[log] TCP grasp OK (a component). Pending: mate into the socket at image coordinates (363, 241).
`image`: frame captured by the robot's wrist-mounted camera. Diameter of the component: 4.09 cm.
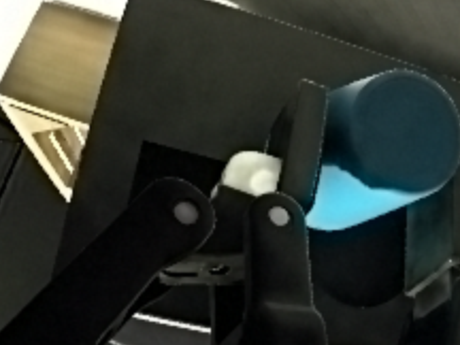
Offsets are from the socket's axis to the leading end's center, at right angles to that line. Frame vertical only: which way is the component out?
Toward the top
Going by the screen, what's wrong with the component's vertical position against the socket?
It's high
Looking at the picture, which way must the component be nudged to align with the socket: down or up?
Down
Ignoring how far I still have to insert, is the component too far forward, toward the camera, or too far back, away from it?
It's too far forward.
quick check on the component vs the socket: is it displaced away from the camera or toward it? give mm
toward the camera, 3.0 mm
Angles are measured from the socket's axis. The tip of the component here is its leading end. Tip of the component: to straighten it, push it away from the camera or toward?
Toward
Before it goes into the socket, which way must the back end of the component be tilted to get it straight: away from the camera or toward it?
The back end must be tilted 6° away from the camera.
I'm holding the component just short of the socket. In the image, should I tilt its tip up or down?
Down
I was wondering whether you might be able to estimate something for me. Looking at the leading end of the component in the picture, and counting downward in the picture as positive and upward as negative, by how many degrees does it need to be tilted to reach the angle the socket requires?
+5°
